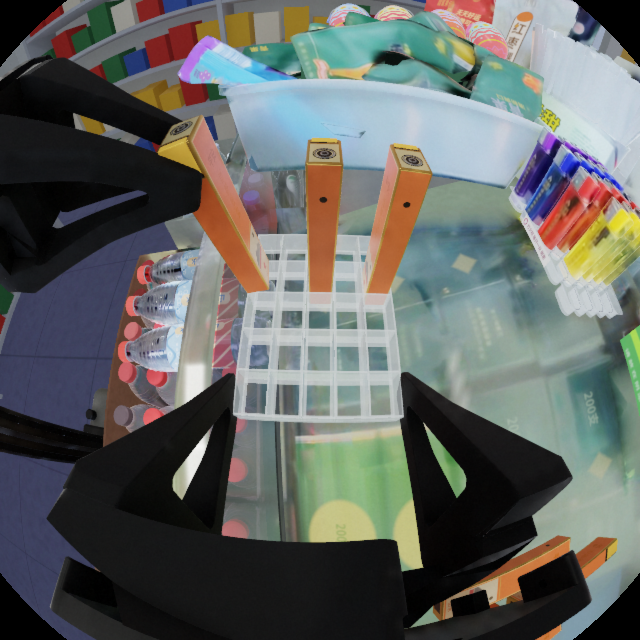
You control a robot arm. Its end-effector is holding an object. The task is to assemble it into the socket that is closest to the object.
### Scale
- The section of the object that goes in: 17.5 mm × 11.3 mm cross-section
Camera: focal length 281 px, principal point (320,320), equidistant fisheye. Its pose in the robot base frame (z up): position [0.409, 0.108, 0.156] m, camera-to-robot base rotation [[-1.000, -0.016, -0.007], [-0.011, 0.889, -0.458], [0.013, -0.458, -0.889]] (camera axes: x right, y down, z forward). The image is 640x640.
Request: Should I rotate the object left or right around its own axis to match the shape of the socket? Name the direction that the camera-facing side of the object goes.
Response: left
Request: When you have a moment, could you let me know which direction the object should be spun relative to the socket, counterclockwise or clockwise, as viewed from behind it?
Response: Clockwise
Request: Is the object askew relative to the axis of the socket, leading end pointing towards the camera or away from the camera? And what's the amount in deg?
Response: away, 2 degrees
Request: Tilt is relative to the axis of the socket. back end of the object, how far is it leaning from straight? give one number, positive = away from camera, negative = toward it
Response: -2°
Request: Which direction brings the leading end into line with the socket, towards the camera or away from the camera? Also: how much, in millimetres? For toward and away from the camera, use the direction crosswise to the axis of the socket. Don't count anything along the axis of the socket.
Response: away, 1.8 mm
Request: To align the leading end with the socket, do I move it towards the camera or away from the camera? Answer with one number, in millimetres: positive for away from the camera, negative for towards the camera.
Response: +1.8
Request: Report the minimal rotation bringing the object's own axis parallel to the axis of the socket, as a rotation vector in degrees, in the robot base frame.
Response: [4, -7, 0]
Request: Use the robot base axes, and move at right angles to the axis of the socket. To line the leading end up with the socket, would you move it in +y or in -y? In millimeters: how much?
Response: -y, 2.7 mm
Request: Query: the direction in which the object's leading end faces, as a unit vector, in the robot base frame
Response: [-0.13, -0.08, -0.99]
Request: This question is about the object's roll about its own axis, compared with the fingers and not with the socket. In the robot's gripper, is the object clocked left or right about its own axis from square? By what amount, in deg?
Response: right, 1 degree
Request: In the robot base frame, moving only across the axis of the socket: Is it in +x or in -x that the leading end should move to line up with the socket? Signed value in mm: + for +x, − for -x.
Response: -2.3
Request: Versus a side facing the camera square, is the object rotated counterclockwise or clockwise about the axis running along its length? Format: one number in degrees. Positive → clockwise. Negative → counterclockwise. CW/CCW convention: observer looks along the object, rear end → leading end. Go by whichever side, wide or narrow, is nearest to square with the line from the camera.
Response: +25
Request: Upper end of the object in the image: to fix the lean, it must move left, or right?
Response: right
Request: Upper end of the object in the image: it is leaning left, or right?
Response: left
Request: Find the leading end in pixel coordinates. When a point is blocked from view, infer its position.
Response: (258,276)
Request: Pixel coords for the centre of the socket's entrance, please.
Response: (264,275)
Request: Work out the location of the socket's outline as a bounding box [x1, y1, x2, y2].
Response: [249, 261, 279, 291]
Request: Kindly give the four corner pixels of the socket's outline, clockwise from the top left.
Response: (254,261), (279,261), (275,291), (249,291)
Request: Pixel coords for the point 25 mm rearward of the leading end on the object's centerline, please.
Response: (240,245)
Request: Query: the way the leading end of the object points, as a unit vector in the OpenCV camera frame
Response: [0.11, 0.39, 0.91]
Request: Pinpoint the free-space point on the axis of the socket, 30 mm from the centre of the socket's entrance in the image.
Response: (254,233)
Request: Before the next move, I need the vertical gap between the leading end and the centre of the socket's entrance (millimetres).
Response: 3.0 mm
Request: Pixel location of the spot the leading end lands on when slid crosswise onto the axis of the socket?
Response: (263,272)
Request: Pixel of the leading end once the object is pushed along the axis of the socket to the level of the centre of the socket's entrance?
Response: (259,280)
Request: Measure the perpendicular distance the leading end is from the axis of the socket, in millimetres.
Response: 3.5 mm
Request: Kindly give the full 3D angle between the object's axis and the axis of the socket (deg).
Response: 8 degrees
